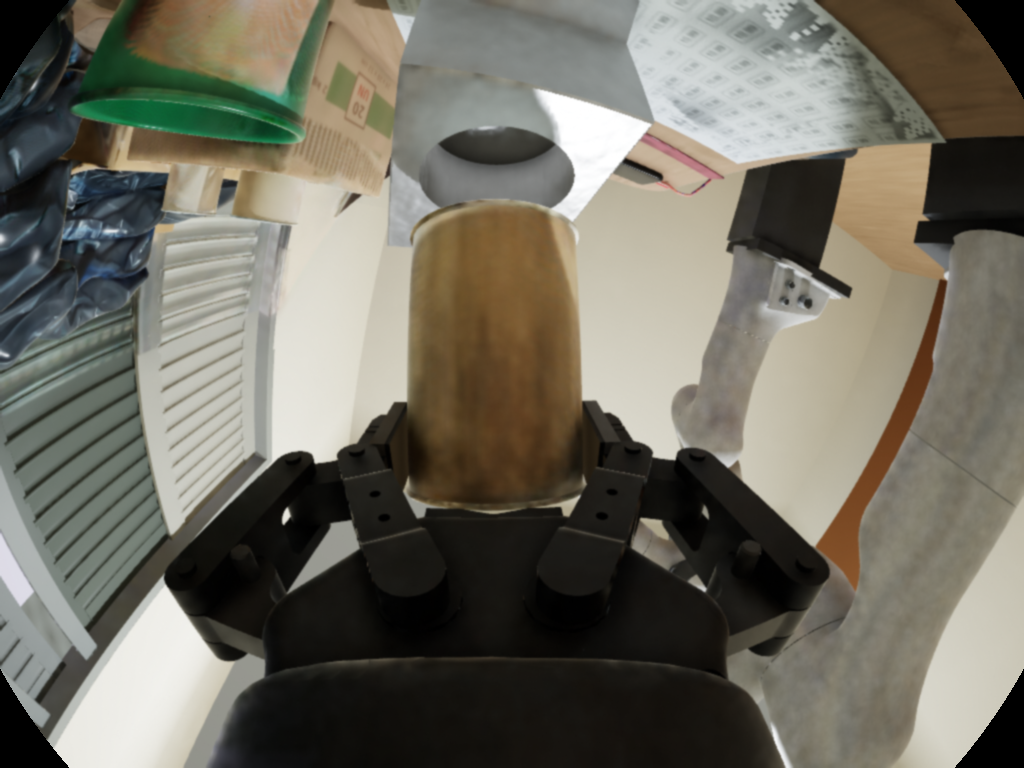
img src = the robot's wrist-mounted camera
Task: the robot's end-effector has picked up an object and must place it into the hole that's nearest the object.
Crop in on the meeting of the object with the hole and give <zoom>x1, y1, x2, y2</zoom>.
<zoom>290, 20, 850, 580</zoom>
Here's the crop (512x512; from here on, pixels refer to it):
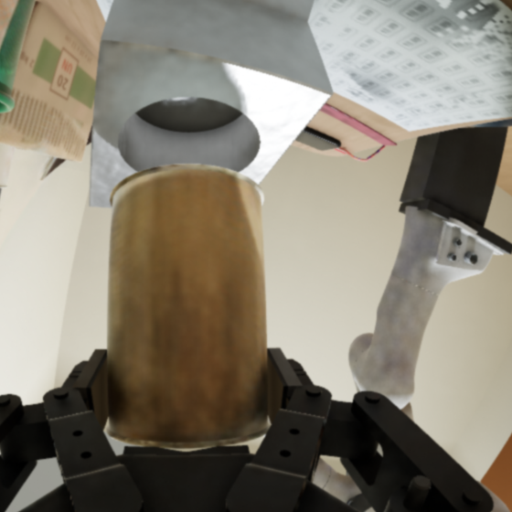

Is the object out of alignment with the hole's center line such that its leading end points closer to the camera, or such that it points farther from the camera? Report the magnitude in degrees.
Closer, 8°

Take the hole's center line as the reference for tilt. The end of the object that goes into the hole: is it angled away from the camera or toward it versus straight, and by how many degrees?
Toward the camera, 8°
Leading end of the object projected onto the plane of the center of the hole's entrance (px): [187, 146]
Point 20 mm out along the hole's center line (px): [188, 180]
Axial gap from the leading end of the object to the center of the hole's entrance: 30.3 mm
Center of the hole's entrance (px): [189, 146]
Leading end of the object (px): [187, 199]
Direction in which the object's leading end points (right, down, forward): [-0.02, -1.00, 0.06]
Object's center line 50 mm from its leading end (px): [188, 313]

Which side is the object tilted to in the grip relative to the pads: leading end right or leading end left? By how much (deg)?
Left, 1°
